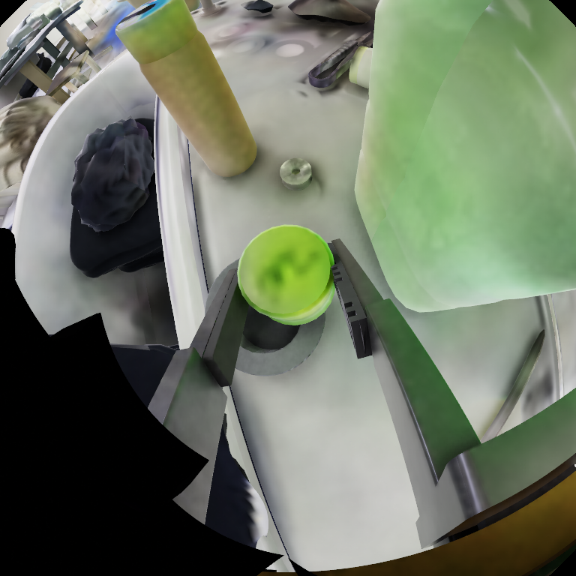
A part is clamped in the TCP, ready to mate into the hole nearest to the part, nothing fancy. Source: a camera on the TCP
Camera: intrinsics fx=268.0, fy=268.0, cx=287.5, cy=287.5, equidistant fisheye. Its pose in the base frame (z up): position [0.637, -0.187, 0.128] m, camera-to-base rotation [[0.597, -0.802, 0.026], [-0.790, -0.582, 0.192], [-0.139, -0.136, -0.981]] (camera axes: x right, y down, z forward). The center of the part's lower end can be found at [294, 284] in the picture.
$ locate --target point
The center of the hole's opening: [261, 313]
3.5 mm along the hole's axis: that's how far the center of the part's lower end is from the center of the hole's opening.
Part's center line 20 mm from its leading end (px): [285, 273]
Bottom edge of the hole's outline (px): [261, 354]
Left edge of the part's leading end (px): [254, 285]
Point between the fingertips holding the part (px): [287, 268]
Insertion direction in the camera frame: [0.14, 0.14, 0.98]
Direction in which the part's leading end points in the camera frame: [0.19, 0.19, 0.96]
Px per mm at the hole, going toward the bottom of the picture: 2.1
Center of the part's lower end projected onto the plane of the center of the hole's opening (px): [295, 285]
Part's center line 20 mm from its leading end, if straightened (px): [288, 276]
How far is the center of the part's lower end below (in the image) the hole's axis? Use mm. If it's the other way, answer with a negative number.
-13.0
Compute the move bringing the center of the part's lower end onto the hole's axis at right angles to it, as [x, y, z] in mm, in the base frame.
[-19.9, 4.8, 0.0]
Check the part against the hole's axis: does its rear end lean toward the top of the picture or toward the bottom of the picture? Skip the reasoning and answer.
Up
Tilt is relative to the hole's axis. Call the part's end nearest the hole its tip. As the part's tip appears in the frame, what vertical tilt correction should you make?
Tip tilted up
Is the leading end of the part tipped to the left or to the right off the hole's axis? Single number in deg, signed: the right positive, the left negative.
3.1
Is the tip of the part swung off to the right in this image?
Yes.
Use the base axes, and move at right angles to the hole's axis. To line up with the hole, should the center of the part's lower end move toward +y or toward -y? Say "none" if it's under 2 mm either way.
+y
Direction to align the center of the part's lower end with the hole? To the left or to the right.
Left
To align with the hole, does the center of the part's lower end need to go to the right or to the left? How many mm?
15.8 mm left
